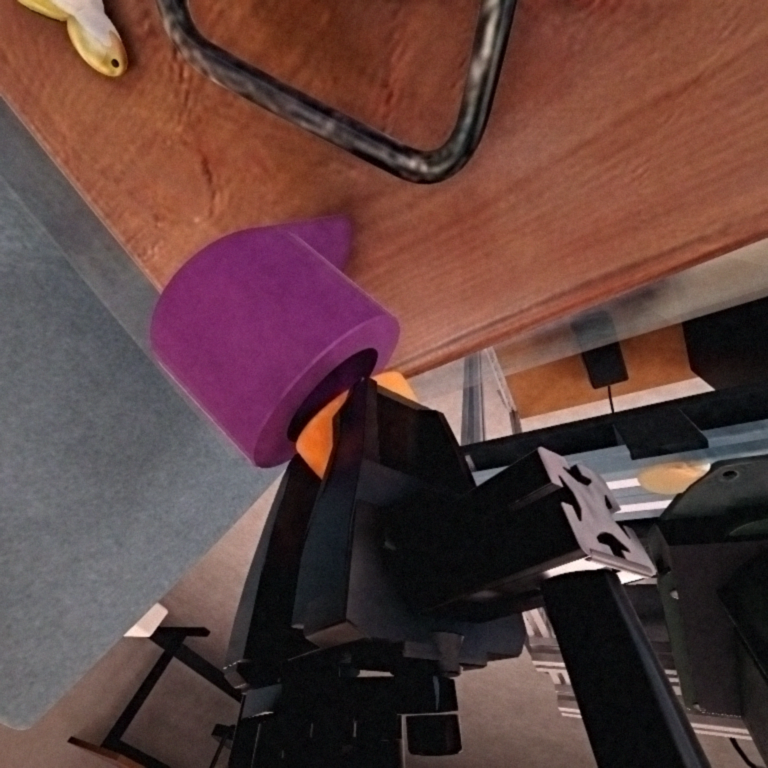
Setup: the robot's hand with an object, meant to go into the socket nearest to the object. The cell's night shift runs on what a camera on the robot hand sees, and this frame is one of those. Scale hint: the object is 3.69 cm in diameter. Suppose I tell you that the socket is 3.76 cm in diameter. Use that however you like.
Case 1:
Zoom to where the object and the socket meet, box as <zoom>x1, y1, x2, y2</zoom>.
<zoom>220, 310, 430, 520</zoom>
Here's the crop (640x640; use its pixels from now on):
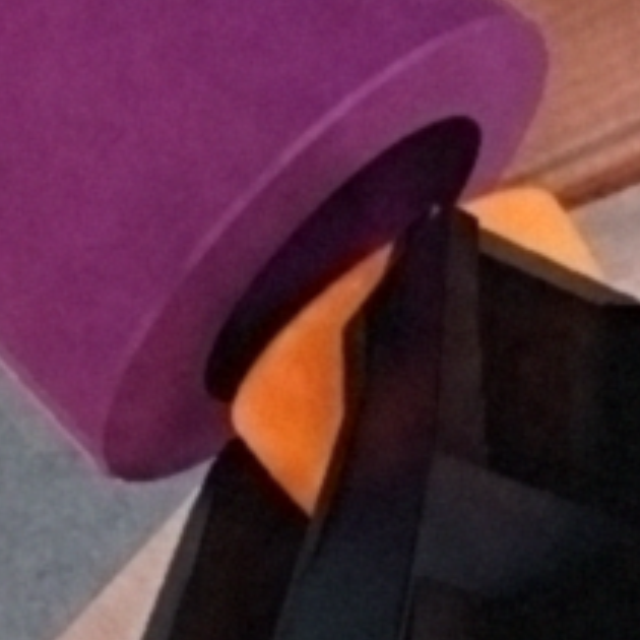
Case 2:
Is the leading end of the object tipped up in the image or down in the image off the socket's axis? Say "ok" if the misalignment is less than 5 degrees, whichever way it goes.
Up
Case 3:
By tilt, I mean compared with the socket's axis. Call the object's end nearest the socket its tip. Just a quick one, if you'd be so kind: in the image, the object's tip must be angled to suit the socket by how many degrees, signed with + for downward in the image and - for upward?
+10°
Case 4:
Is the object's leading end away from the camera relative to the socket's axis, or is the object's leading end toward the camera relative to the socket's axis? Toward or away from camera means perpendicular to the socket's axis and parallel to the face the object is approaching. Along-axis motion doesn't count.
Toward
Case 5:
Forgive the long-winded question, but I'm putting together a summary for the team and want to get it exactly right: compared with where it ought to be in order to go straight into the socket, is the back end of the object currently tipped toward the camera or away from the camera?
Toward
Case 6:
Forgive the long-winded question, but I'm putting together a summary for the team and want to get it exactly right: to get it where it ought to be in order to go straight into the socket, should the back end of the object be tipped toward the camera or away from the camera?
Away
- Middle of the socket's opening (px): [353, 262]
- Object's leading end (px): [393, 302]
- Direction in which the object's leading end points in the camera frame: [-0.59, -0.75, 0.30]
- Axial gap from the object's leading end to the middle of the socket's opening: 6.5 mm
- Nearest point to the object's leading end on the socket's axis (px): [399, 305]
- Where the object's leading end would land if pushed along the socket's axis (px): [346, 258]
